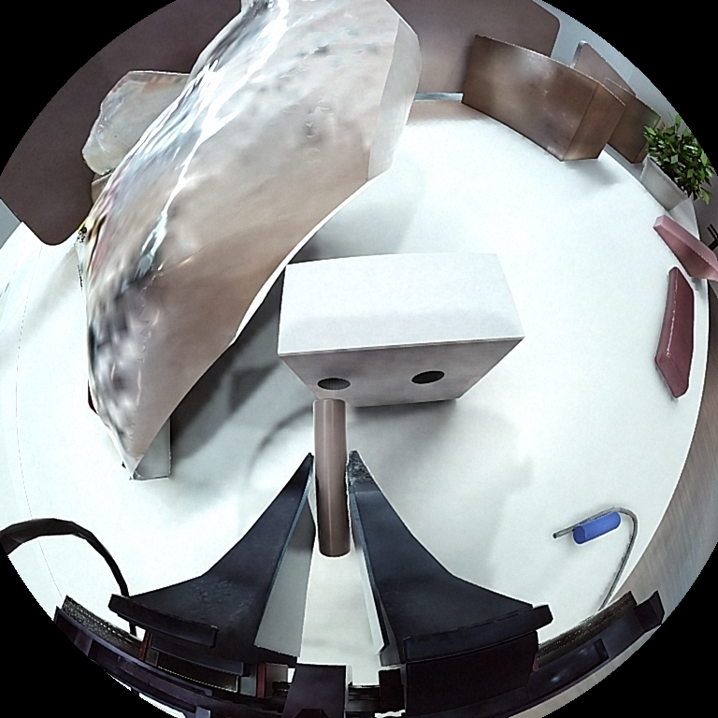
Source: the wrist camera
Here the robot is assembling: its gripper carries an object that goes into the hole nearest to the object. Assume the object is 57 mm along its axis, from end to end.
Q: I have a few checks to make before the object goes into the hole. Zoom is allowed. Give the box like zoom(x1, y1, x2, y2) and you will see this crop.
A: zoom(170, 290, 470, 590)
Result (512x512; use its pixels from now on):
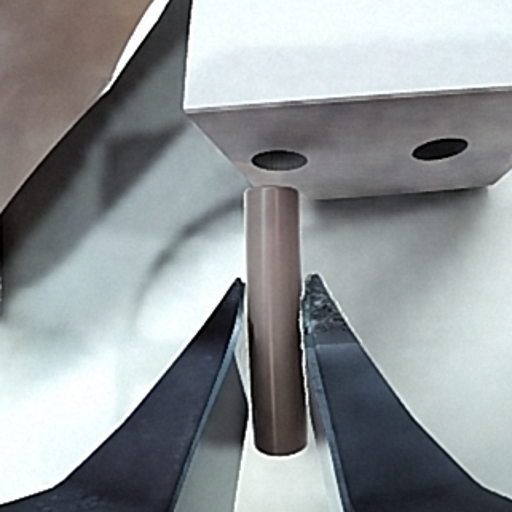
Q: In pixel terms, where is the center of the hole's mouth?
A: (279, 161)
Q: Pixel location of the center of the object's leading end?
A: (272, 190)
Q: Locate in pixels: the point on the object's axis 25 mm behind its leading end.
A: (275, 304)
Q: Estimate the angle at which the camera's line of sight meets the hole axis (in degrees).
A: 74
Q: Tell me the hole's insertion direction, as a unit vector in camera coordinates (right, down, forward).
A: [-0.05, -0.93, 0.36]
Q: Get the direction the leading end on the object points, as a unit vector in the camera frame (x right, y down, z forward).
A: [-0.04, -0.96, 0.29]
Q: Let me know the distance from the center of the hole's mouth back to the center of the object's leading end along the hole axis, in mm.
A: 9.7
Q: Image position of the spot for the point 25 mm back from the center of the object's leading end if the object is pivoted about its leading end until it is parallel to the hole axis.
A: (275, 305)
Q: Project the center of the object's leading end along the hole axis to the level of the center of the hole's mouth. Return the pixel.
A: (271, 148)
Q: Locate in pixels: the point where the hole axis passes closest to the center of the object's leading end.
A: (280, 200)
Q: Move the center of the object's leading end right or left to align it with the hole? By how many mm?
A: 1.8 mm right
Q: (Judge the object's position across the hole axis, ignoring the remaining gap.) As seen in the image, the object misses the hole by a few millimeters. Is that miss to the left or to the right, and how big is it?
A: To the left, 1.8 mm
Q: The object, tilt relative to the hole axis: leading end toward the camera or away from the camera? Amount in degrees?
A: 4° toward
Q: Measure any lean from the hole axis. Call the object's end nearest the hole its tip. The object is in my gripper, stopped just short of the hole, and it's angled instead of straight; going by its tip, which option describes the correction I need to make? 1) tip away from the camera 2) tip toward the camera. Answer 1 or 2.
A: 1
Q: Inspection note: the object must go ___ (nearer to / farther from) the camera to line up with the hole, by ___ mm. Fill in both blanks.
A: Farther from, 10.7 mm
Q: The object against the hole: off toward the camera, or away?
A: toward the camera
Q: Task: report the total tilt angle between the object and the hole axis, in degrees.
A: 4
